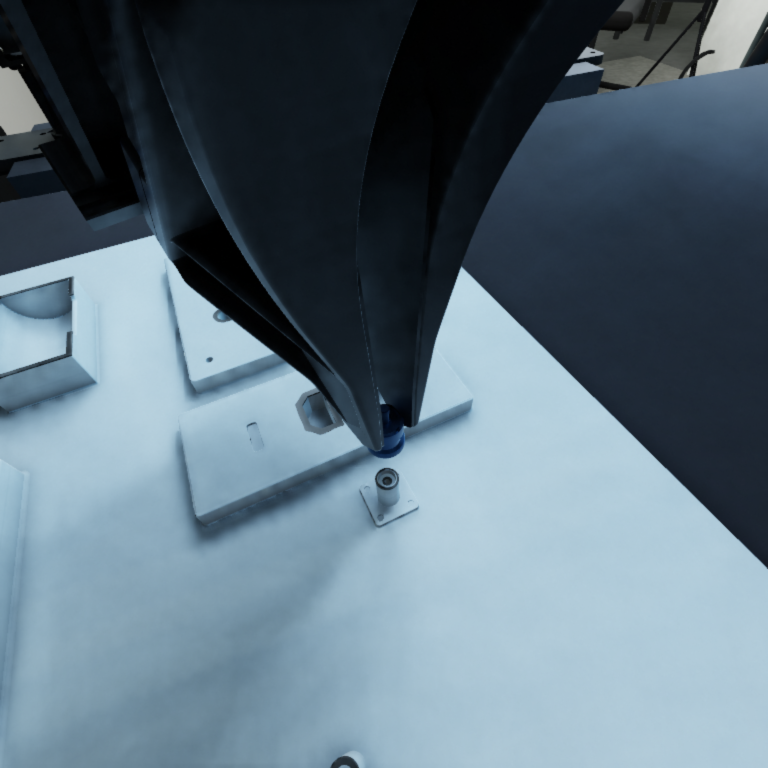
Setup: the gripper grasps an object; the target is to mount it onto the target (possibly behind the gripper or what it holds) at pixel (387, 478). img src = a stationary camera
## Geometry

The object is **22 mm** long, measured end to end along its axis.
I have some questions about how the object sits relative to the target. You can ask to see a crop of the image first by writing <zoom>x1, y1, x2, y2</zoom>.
<zoom>320, 380, 450, 510</zoom>
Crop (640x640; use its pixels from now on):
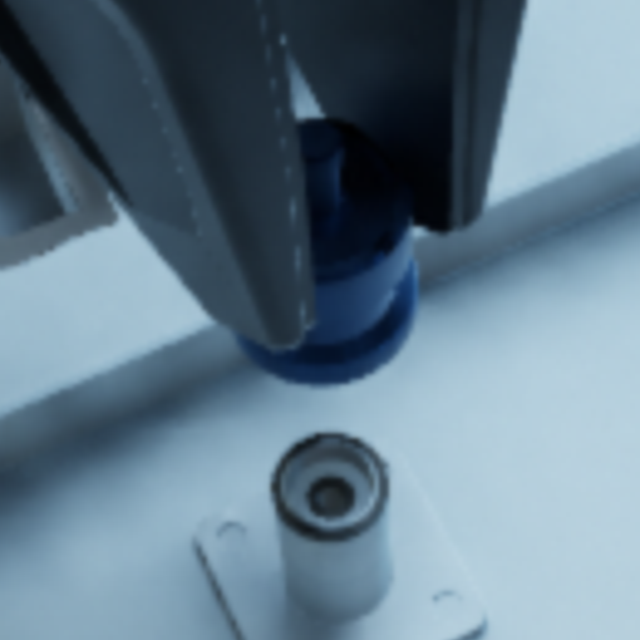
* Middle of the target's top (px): x=330, y=483
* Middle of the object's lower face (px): x=321, y=301
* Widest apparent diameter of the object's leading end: 192 px
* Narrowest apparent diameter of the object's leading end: 171 px
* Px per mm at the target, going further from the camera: 13.0
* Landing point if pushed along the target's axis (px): x=326, y=355
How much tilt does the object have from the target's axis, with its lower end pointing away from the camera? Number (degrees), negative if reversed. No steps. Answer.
2.9
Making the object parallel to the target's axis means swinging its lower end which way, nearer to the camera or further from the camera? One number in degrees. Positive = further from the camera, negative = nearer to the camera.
-2.9
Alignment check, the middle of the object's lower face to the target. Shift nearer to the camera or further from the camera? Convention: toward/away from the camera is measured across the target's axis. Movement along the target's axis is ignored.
Nearer
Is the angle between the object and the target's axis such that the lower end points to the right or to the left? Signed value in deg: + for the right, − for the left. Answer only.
-1.1
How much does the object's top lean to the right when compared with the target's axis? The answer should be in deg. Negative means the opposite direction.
1.1
